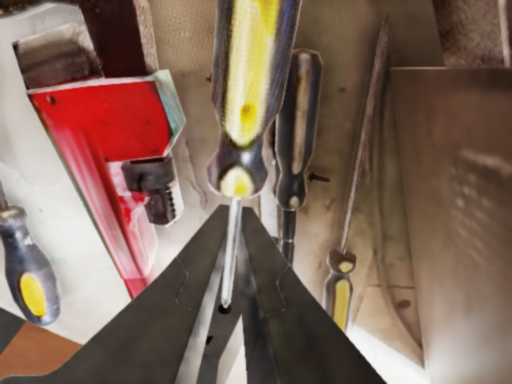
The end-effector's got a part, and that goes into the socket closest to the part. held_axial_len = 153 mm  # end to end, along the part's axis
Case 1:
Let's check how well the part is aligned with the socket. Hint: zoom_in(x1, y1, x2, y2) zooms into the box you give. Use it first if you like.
zoom_in(170, 250, 270, 350)
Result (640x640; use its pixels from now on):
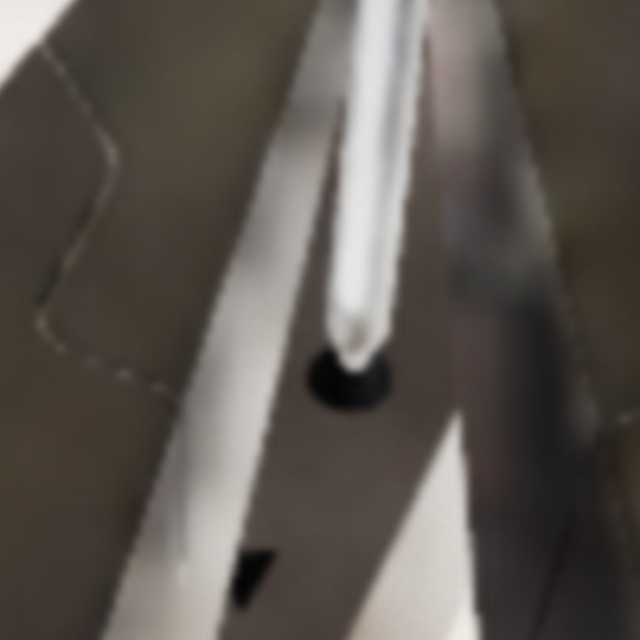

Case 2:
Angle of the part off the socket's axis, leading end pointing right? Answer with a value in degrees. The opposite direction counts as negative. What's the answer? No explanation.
-0.5

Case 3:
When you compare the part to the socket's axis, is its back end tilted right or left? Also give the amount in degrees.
0.5° right

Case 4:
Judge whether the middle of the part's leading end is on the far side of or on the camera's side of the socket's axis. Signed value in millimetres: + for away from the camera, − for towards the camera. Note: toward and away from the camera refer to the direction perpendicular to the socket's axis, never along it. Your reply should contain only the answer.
-4.6

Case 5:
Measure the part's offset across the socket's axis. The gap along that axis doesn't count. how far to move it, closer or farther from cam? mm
farther, 4.6 mm

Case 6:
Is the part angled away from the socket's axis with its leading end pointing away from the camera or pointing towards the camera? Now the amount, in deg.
4.6° away

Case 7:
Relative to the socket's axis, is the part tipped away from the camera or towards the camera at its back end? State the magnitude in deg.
4.6° towards
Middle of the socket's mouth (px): [349, 378]
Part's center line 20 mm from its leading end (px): [379, 168]
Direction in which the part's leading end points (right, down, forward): [-0.14, 0.83, 0.54]
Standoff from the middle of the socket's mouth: 7.2 mm
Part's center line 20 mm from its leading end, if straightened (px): [378, 149]
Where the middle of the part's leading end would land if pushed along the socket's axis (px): [344, 429]
